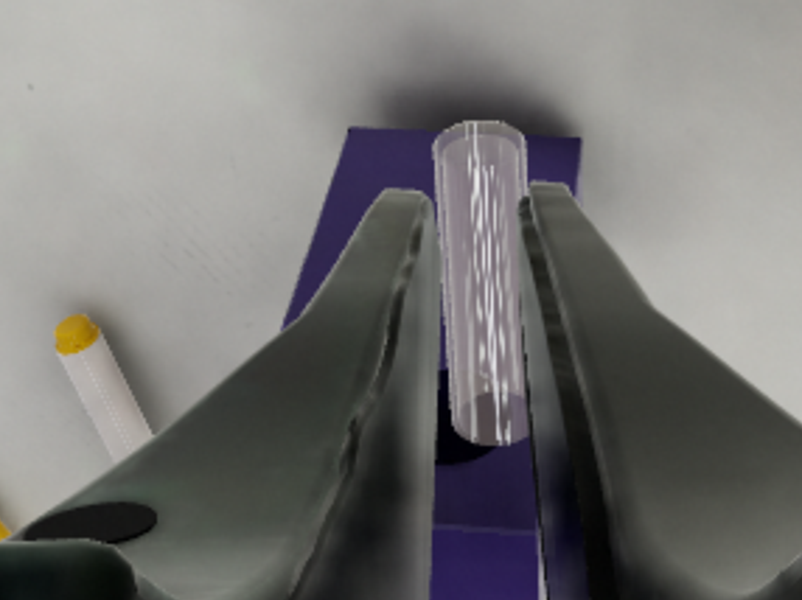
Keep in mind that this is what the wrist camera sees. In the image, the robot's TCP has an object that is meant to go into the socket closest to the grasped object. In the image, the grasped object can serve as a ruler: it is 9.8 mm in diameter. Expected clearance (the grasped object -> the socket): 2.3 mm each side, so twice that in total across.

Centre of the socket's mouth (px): (450, 415)
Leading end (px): (495, 416)
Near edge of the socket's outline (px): (452, 464)
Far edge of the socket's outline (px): (448, 369)
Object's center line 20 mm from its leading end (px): (486, 264)
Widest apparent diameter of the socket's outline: 124 px
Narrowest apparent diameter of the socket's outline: 95 px
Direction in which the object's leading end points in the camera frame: [0.04, 0.90, 0.43]
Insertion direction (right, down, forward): [0.02, 0.83, 0.56]
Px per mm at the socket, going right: 8.7
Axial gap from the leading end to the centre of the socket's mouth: 5.4 mm
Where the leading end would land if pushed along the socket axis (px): (497, 449)
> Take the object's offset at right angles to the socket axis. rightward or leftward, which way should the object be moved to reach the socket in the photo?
leftward
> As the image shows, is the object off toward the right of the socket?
Yes
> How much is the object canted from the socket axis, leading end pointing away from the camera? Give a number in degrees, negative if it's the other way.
-8.3
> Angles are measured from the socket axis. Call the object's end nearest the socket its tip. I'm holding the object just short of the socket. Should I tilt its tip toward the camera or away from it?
Away from the camera.
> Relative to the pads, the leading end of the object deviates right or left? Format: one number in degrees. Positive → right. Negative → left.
+1.3
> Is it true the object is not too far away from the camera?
Yes
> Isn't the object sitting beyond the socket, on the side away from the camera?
No
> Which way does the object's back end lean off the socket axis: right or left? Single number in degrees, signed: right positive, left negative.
-0.6
